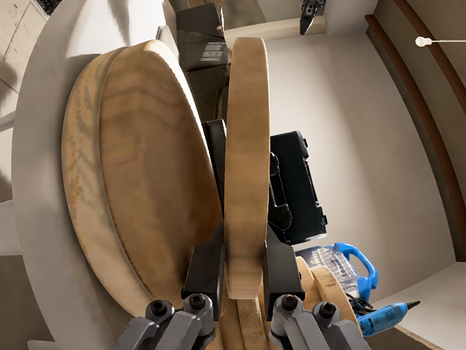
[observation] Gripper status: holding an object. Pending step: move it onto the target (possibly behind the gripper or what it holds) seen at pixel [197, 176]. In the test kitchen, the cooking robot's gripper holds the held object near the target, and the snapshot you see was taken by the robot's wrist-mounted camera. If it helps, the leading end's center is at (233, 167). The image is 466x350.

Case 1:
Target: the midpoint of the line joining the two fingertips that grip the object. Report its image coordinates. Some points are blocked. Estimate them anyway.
(244, 219)
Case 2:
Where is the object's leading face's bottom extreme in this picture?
(231, 284)
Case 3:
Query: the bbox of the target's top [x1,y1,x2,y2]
[137, 39, 230, 317]
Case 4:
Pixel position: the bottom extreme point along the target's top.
(230, 297)
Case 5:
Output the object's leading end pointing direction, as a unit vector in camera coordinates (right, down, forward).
[-1.00, -0.03, -0.01]
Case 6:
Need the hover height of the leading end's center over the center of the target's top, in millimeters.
26.9 mm
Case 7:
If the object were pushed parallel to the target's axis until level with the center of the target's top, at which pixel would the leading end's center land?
(202, 175)
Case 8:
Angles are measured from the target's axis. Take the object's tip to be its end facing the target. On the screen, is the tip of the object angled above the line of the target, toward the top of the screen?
Yes
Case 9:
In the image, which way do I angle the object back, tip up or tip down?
Tip down
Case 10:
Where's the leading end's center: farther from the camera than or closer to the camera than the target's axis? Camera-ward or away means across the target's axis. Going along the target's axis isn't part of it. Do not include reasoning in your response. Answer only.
Farther
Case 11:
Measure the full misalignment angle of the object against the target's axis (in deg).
14.6°
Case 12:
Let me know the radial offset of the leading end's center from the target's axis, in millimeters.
19.7 mm
